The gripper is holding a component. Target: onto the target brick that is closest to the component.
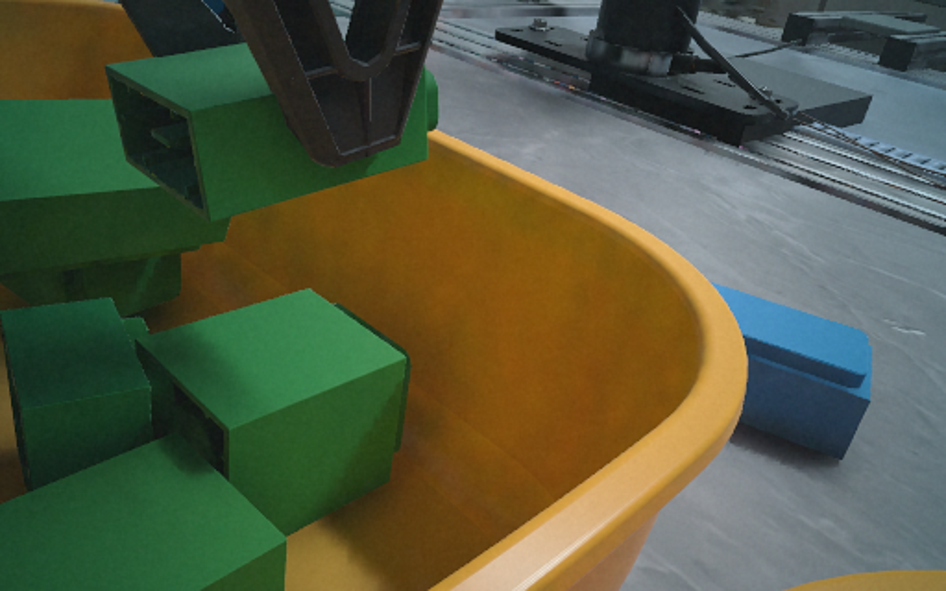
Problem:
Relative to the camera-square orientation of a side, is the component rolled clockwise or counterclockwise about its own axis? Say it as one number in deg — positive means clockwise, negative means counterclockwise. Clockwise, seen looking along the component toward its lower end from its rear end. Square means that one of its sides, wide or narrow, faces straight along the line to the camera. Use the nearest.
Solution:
-26
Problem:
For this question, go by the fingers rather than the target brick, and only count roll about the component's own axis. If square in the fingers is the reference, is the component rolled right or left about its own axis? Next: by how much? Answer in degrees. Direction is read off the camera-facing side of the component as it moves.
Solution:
2° left
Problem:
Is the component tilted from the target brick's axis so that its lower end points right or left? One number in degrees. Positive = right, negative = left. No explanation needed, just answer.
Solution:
9
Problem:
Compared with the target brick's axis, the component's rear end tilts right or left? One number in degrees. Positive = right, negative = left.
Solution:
-9
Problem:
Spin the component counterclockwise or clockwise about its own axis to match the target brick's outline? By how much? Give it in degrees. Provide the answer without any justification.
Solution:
5° counterclockwise
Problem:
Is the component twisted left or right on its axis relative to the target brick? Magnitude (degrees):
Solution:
5° left
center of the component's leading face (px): [278, 161]
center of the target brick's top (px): [274, 347]
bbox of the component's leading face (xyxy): [125, 116, 429, 223]
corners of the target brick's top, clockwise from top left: [132, 338], [309, 286], [408, 356], [227, 430]
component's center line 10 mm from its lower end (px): [270, 101]
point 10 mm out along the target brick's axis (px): [276, 301]
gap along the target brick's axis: 36.9 mm
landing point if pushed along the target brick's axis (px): [271, 348]
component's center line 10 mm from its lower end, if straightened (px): [280, 101]
